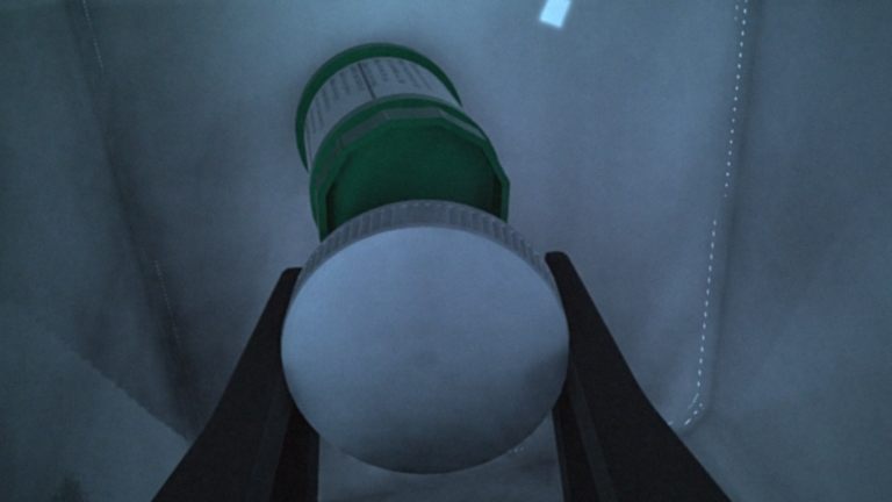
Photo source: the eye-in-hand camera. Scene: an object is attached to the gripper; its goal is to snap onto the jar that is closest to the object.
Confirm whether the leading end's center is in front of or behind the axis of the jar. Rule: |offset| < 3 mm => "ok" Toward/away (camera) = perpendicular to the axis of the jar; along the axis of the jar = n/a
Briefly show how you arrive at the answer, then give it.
Leading end at (426, 328), jar at (415, 211)
Gap along the axis ≈ 27.1 mm
Pushed straight on, it lands at (399, 248)
Its miss has a component of 28.8 px away from the viewer
Scale that way ≈ 4.98 px/mm
Offset = 28.8 / 4.98 = 5.8 mm
Answer: Behind
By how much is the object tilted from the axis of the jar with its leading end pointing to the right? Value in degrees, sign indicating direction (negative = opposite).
9
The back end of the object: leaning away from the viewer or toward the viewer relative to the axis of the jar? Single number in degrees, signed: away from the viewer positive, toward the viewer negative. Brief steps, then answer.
Leading end at (426, 328)
10 mm back along its center line: (425, 363)
If it were straight, that would be at (439, 366)
The difference has a component of 6.6 px toward the viewer
At about 5.82 px/mm, that's 6.6 / 5.82 = 1.1 mm
Its back end leans asin(1.1 / 10) = 6° that way, so its leading end points away from the viewer
Answer: -6
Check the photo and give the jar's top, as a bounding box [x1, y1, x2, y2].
[317, 116, 509, 297]
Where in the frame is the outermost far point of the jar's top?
(445, 291)
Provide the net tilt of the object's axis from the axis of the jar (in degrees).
11°
